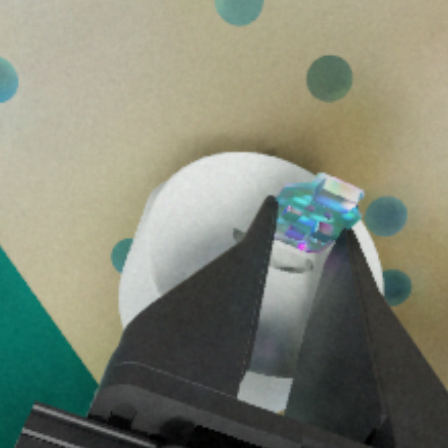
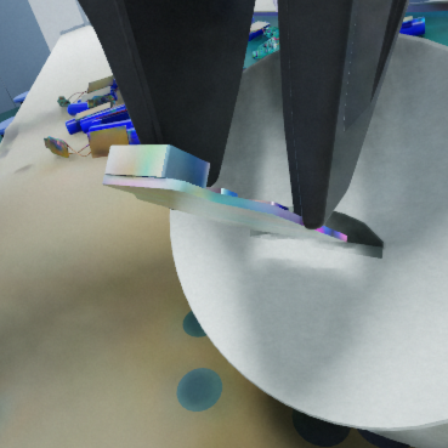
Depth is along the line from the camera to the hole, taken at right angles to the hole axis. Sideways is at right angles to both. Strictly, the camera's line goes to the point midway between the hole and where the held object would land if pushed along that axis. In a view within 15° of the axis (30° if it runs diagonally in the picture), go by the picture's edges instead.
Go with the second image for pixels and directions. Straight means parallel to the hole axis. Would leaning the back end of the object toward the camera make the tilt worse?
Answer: Yes
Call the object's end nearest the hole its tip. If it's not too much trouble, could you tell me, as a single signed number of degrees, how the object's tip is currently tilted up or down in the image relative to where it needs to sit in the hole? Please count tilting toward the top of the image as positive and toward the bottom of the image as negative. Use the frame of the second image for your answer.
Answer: -11°
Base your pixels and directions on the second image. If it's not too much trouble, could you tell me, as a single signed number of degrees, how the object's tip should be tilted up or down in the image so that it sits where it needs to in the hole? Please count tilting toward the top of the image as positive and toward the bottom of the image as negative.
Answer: +11°
